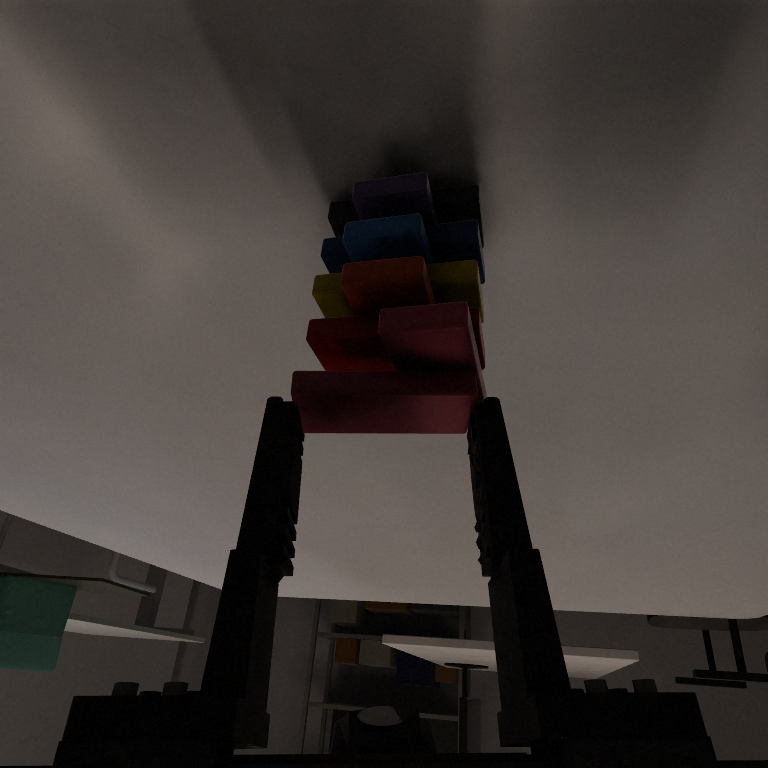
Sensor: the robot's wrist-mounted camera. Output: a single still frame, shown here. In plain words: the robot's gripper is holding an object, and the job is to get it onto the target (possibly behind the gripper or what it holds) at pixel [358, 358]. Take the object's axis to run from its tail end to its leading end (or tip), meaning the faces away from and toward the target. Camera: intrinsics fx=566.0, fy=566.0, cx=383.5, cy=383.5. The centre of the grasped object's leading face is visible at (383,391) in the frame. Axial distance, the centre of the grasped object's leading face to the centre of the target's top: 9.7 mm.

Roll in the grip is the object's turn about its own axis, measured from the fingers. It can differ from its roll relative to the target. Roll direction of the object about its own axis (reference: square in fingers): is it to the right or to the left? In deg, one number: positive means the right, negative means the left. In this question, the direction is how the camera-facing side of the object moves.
0
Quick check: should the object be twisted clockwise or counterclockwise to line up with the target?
counterclockwise
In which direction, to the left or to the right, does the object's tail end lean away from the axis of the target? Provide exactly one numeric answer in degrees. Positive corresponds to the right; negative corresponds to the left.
4
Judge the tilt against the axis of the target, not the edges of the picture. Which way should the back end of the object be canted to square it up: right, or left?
It should be canted left.
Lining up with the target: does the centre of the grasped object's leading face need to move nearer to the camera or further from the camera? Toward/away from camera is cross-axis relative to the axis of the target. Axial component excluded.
further
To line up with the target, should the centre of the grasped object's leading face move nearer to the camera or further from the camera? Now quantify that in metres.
further, 0.0014 m
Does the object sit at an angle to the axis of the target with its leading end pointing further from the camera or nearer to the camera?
further
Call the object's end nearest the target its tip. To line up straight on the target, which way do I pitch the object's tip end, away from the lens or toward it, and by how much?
Toward the lens, 5°
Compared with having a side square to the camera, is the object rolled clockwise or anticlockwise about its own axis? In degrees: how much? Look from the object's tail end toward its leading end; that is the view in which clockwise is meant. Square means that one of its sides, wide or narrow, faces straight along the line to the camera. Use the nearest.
clockwise, 1 deg
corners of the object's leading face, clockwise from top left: (292,368), (475,369), (464,412), (301,411)
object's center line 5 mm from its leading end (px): (383,409)
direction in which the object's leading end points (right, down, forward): [-0.01, -0.84, 0.55]
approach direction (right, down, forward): [0.08, -0.88, 0.47]
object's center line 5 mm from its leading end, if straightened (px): (382,410)
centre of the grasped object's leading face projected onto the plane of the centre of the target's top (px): (386,358)
